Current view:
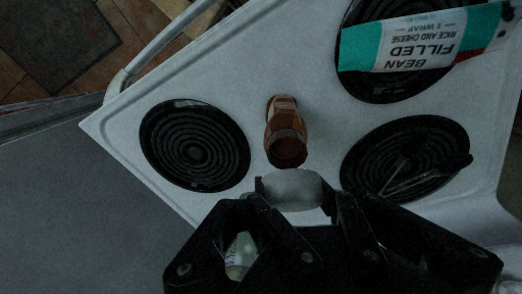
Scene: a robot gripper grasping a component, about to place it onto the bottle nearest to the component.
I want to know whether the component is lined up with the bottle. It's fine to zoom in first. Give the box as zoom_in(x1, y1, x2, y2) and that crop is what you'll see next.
zoom_in(200, 80, 330, 210)
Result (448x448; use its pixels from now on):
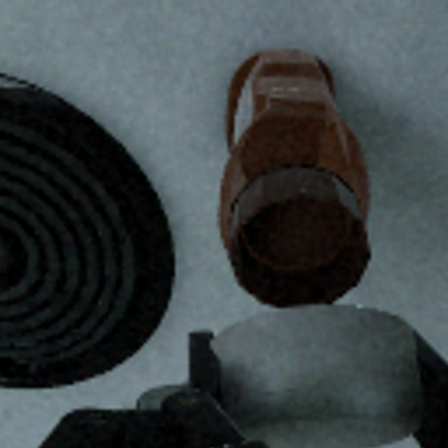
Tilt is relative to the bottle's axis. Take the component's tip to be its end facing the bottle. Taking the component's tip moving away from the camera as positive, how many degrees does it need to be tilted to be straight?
27°
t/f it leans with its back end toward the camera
false
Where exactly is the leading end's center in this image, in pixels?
[308, 345]
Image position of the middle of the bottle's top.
[299, 256]
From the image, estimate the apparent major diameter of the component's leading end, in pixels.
205 px
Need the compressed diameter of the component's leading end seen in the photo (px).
73 px
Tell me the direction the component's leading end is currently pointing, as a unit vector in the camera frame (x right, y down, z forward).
[-0.02, -0.84, 0.53]
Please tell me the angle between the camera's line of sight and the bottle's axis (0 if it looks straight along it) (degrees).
34°
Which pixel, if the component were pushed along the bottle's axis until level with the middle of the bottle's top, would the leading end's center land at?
[297, 255]
